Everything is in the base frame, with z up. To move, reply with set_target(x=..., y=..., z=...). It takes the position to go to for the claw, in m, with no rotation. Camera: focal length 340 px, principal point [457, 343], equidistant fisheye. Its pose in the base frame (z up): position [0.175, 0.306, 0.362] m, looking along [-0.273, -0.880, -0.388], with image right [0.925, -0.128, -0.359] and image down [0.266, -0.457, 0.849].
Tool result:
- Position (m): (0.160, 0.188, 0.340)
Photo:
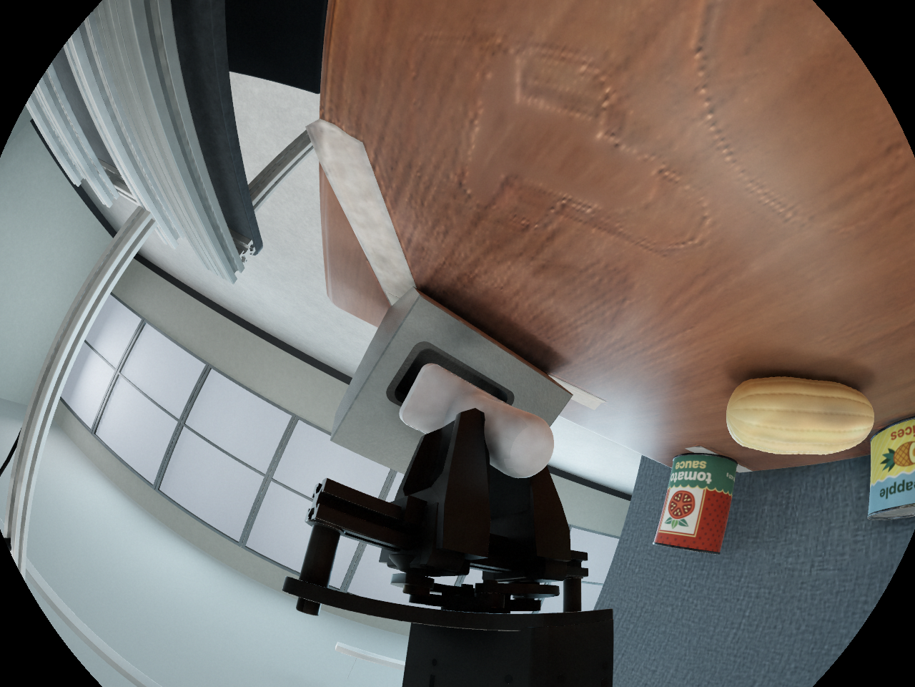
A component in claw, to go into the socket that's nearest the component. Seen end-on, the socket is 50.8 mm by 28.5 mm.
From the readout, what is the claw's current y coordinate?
0.188

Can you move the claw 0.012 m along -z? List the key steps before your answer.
Now at (0.160, 0.188, 0.340)
Move by (0.000, 0.000, -0.012)
x: 0.160 + 0.000 = 0.160
y: 0.188 + 0.000 = 0.188
z: 0.340 - 0.012 = 0.328
=> set_target(x=0.160, y=0.188, z=0.328)
